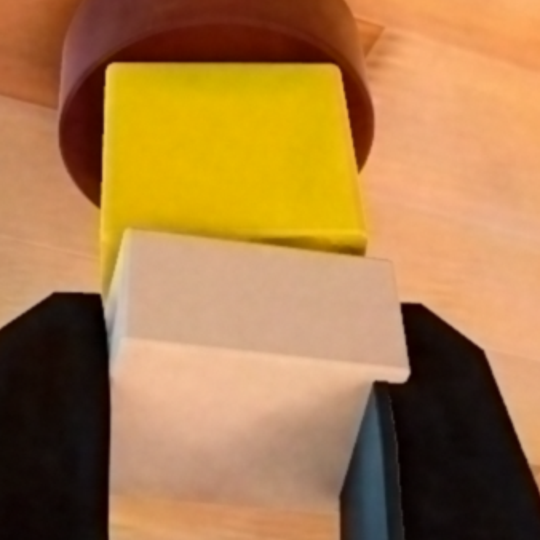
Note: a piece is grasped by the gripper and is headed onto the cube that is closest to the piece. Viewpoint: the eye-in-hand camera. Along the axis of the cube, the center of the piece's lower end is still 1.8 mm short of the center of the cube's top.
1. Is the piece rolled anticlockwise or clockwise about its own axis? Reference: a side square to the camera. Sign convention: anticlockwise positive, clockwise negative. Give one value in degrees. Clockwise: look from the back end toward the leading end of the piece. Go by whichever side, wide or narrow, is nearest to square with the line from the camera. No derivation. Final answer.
-14

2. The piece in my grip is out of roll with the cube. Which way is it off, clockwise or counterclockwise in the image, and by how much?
Clockwise, by 10°.

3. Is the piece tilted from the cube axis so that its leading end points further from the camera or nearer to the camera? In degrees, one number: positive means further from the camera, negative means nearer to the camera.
-1

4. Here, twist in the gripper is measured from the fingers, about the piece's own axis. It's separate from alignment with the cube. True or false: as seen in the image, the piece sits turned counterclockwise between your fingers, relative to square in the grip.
False

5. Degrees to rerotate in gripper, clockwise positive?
-8°

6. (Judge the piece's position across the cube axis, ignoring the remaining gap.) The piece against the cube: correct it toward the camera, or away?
away

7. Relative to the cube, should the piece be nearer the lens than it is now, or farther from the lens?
Farther

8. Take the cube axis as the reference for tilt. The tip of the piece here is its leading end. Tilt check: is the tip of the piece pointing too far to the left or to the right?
right

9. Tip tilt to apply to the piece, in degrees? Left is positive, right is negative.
+2°

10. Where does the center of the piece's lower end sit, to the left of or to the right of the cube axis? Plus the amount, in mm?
right, 0.3 mm
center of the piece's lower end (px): (232, 323)
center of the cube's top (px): (229, 320)
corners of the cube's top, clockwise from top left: (98, 236), (372, 235), (341, 392), (103, 395)
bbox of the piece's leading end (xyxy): [85, 223, 395, 406]
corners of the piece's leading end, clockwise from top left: (125, 223), (395, 258), (322, 406), (85, 381)
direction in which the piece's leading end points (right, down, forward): [-0.02, -0.70, 0.71]
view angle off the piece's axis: 54 degrees
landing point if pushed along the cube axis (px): (231, 310)
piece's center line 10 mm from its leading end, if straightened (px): (237, 400)
